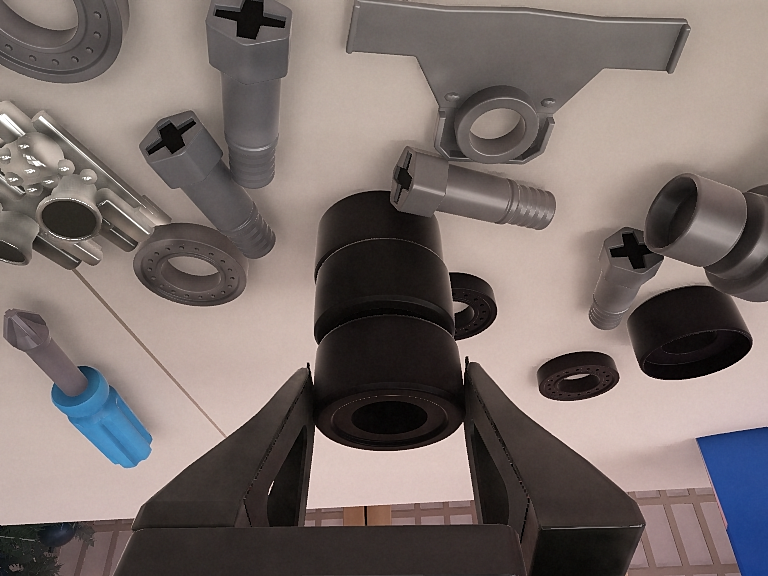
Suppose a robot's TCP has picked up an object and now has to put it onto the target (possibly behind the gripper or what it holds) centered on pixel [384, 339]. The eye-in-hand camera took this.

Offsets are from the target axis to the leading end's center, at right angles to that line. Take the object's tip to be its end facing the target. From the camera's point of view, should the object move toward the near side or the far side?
Toward the near side.

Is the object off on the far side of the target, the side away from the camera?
Yes

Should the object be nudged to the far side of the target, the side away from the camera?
No

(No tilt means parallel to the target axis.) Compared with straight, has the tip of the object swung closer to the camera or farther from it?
farther

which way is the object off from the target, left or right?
right

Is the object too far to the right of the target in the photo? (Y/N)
Y

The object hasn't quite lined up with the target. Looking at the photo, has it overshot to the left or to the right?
It has overshot to the right.
